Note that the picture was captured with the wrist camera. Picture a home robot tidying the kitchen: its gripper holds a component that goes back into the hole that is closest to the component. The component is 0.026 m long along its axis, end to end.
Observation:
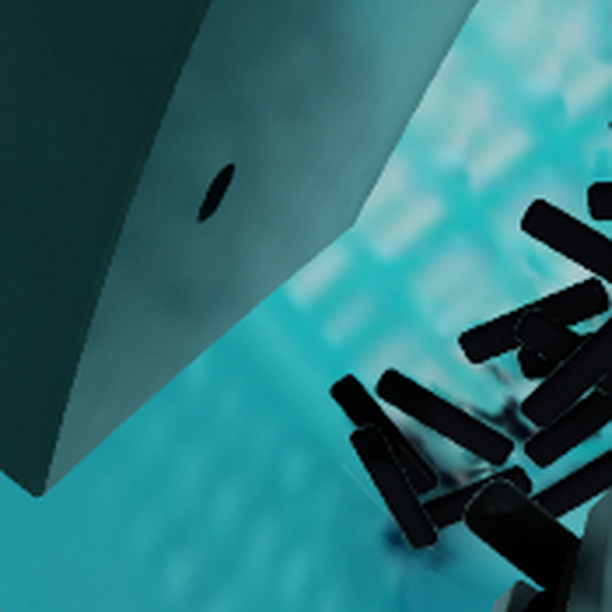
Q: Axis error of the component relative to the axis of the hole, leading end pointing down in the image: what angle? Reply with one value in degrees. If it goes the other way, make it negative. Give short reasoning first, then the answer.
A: Leading end at (475, 494)
10 mm back along its center line: (570, 570)
If it were straight, that would be at (578, 556)
The difference has a component of 15.8 px down in the image
At about 12.07 px/mm, that's 15.8 / 12.07 = 1.3 mm
Its tail end leans asin(1.3 / 10) = 7° that way, so its leading end points up in the image
So: -7

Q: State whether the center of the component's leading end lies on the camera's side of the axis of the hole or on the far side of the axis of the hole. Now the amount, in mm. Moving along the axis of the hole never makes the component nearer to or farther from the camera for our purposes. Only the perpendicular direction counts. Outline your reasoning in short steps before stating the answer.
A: Leading end at (475, 494), hole at (216, 193)
Gap along the axis ≈ 32.9 mm
Pushed straight in, it lands at (144, 277)
Its miss has a component of 14.4 px towards the camera
Scale that way ≈ 3.65 px/mm
Offset = 14.4 / 3.65 = 3.9 mm
So: camera's side, 3.9 mm
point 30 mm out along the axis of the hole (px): (503, 378)
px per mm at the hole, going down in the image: 11.3
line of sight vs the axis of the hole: 72 deg
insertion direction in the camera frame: [-0.84, -0.54, -0.05]
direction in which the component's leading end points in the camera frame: [-0.77, -0.63, 0.04]
